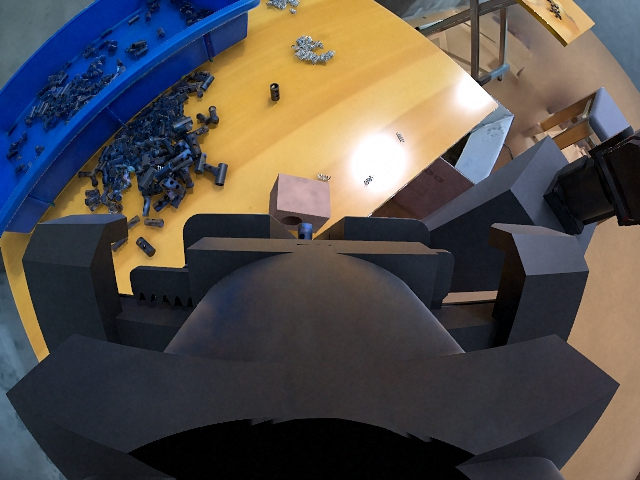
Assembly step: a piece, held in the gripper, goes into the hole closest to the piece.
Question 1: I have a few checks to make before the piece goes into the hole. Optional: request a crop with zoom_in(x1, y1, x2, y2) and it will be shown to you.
zoom_in(250, 180, 350, 280)
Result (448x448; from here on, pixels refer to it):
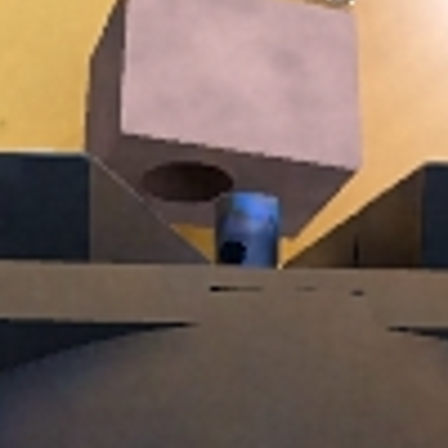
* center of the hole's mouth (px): (186, 183)
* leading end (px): (247, 198)
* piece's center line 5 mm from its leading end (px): (246, 238)
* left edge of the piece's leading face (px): (213, 197)
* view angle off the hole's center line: 64°
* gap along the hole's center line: 2.3 mm
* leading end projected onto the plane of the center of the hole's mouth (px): (247, 182)

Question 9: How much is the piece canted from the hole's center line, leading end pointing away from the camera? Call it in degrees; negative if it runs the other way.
-17

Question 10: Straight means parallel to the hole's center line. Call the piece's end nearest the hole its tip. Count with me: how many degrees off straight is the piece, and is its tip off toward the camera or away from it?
17 degrees, toward the camera.
